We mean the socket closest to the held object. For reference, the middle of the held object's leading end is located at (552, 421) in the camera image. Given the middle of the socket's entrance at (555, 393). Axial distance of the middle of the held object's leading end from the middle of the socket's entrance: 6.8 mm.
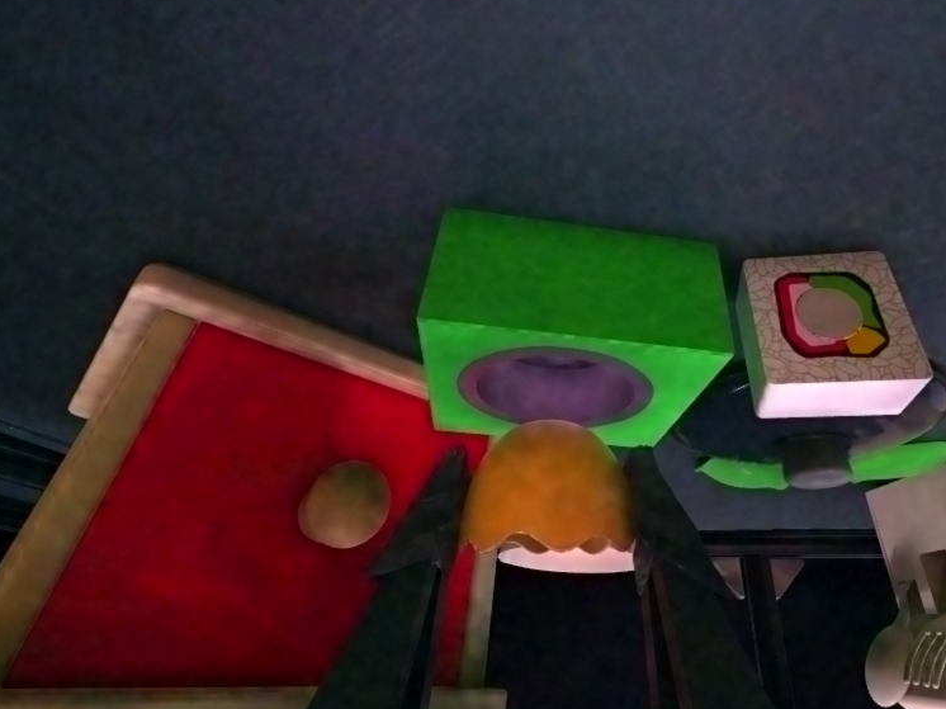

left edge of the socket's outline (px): (475, 389)
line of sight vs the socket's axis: 66.4°
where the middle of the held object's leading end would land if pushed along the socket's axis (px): (553, 397)
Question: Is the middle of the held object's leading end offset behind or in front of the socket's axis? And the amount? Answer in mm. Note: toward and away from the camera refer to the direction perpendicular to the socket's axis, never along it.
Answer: behind, 2.8 mm
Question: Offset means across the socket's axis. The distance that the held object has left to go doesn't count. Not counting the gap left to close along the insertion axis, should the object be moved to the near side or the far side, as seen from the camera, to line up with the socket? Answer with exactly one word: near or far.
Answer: near
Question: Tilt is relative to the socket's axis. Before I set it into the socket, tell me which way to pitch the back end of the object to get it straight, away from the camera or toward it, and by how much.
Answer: Toward the camera by 7.4°
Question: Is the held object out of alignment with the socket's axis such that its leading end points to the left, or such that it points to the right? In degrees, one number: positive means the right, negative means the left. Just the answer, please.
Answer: -1.4
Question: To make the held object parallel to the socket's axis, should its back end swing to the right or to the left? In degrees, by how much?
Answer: left, 1.4°
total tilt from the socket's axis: 7.5°
